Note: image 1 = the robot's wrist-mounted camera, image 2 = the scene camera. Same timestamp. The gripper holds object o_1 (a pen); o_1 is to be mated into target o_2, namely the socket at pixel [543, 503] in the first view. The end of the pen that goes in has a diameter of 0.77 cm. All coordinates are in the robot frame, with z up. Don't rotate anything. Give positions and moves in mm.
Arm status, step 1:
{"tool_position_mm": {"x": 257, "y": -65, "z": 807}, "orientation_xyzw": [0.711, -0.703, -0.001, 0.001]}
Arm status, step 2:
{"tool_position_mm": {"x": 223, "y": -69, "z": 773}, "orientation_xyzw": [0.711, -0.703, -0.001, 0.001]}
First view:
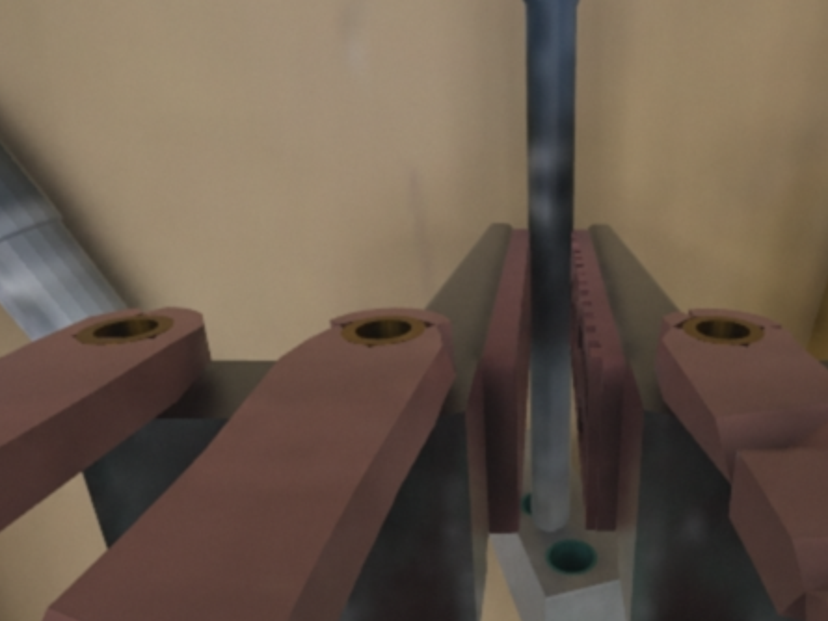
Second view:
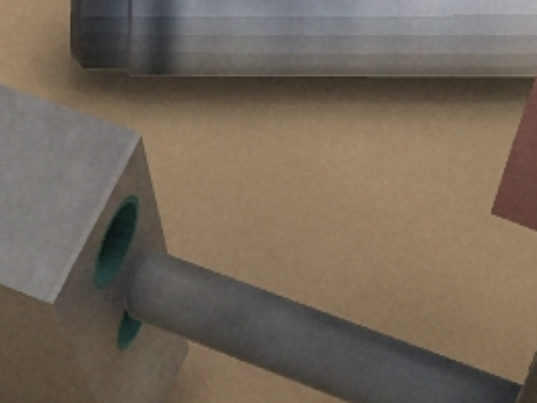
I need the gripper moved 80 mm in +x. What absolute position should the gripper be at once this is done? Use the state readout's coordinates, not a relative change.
{"x": 303, "y": -69, "z": 773}
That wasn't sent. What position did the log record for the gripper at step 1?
{"x": 257, "y": -65, "z": 807}
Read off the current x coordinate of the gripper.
223 mm
